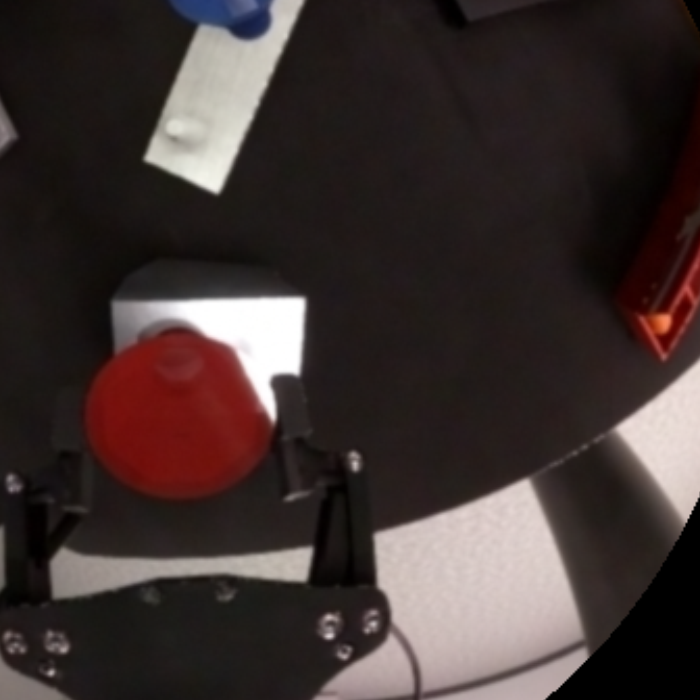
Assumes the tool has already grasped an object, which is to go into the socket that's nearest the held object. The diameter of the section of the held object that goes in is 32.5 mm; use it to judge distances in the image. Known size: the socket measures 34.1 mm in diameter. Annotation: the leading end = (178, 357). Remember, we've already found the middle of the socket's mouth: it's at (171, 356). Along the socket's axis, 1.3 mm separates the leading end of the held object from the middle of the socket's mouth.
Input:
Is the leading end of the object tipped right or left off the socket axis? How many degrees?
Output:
0 deg

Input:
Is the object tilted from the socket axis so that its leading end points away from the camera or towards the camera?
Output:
away

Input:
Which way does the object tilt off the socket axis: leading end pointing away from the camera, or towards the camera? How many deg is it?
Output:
5 deg away

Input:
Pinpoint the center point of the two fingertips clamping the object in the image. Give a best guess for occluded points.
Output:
(179, 407)

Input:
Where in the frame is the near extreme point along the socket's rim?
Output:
(170, 317)

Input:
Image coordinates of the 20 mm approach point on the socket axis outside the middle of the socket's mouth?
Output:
(171, 377)

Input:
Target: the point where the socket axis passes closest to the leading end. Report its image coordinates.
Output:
(171, 358)

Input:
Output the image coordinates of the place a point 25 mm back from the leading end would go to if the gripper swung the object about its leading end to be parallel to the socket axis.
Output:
(179, 384)

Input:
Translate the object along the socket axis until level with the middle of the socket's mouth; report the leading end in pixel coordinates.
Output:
(178, 356)

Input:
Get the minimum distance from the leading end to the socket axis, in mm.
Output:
2.9
